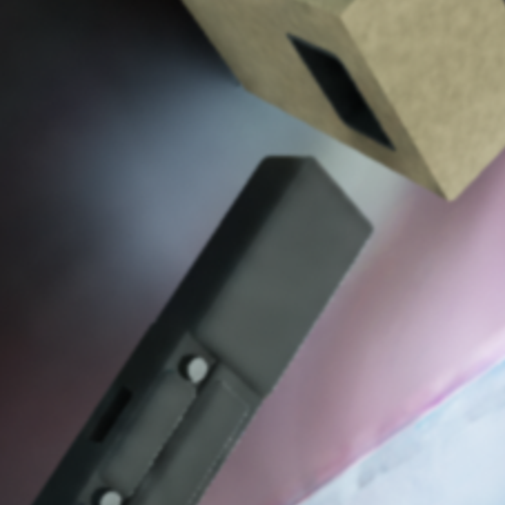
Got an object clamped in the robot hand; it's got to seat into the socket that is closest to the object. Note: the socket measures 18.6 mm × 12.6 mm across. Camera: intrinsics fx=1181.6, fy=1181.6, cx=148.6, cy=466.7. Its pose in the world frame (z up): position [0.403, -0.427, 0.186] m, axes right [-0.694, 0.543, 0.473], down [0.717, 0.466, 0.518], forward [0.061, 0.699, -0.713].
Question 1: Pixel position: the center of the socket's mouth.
(341, 92)
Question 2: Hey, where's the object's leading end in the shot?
(322, 190)
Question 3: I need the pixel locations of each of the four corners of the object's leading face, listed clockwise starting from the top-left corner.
(263, 151), (314, 151), (380, 228), (328, 225)
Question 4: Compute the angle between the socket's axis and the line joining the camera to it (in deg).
75°
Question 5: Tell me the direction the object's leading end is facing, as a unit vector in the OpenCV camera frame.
[0.54, -0.83, 0.14]
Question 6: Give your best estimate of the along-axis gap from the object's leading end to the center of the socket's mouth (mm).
11.4 mm
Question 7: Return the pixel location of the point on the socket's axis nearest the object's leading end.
(288, 148)
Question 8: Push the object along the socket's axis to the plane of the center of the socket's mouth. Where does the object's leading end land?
(374, 136)
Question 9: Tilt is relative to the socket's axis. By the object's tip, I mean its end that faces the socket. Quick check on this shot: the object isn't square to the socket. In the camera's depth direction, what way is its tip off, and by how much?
Away from the camera, 13°
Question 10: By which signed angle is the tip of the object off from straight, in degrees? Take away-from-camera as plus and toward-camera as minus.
+13°
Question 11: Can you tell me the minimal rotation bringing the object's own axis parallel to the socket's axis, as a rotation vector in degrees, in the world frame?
[0, 16, 0]
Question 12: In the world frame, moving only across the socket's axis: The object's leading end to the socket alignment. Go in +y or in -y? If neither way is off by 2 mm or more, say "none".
-y
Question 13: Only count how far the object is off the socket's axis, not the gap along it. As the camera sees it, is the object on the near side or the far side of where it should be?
the far side
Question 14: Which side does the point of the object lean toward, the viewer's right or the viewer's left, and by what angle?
The viewer's left, 10°
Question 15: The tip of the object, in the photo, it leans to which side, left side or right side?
left
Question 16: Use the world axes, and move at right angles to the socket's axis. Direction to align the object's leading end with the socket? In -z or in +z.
-z
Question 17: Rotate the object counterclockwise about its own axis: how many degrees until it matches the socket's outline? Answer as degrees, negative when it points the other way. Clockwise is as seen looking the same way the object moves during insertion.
-10
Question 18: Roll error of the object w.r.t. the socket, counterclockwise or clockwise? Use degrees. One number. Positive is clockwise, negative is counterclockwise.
-10
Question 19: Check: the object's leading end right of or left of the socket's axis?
Right
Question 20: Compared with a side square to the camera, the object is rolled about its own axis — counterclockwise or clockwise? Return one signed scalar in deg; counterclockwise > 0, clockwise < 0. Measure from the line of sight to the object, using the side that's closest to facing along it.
-34
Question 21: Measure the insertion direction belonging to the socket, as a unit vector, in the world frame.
[-1.00, 0.00, 0.00]
